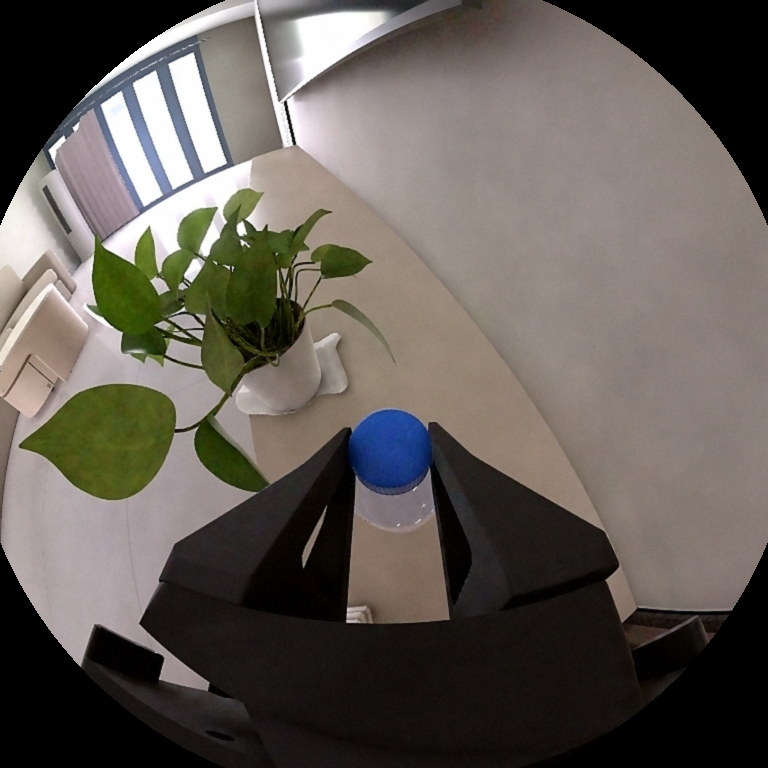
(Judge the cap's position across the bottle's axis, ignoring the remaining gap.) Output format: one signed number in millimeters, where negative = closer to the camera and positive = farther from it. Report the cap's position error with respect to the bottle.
-10.5
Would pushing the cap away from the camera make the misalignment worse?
No
